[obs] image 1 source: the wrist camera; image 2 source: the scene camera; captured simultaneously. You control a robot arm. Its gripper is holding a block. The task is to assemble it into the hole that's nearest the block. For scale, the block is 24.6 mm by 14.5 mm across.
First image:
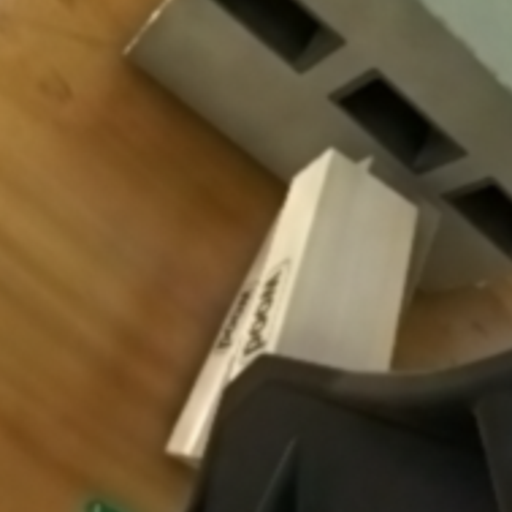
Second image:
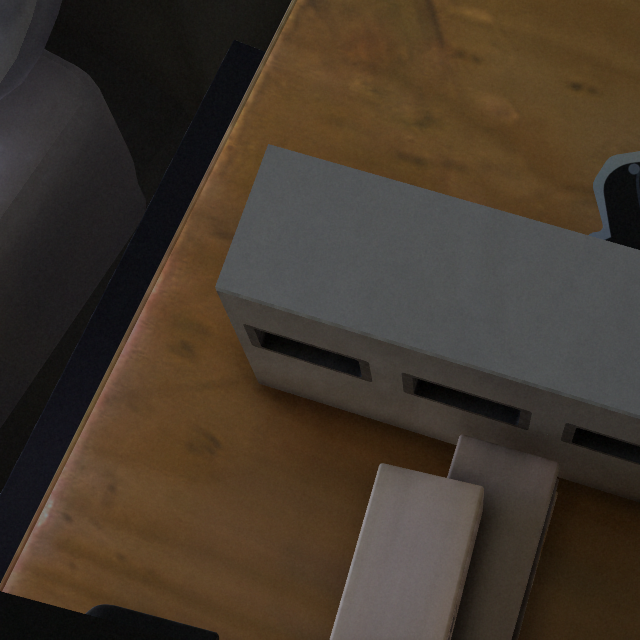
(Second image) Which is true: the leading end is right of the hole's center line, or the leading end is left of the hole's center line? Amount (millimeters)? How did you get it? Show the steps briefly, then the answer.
Leading end at [432, 485], hole at [465, 401]
Gap along the axis ≈ 21.2 mm
Pushed straight in, it lands at [459, 400]
Its miss has a component of 6.4 px left
Scale that way ≈ 4.29 px/mm
Offset = 6.4 / 4.29 = 1.5 mm
So: Left, 1.5 mm

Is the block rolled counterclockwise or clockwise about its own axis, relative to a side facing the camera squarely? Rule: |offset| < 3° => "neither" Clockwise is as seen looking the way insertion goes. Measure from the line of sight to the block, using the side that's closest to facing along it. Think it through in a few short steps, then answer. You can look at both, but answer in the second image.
Across its leading end, its midline runs from [380, 473] to [484, 497]
Square to the camera, that would run from [380, 471] to [483, 499]
So it's rolled about 6° counterclockwise
So: Counterclockwise

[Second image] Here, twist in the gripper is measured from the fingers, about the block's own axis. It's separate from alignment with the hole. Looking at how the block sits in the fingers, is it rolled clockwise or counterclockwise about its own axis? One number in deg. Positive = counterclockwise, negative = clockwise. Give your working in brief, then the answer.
Across its leading end, its midline runs from [380, 473] to [484, 497]
Square in the fingers, that would run from [380, 473] to [484, 498]
So it's rolled about 2° counterclockwise
So: 2

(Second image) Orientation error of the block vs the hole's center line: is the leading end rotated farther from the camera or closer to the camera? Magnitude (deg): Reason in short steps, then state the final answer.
If it were straight, the block would be seen about 80° from end-on
It's seen about 68° from end-on
Its rear end leans 80 - 68 = 12° closer to the camera, so its leading end points farther from the camera
So: Farther, 12°

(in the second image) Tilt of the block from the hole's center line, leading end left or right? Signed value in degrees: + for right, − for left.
-3

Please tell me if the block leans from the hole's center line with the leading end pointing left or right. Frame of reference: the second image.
Left
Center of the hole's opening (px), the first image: [397, 125]
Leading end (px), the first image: [356, 192]
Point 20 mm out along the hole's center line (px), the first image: [366, 191]
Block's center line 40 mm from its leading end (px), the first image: [316, 352]
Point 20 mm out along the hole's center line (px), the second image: [440, 482]
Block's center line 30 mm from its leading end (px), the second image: [399, 606]
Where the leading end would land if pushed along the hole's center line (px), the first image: [389, 122]
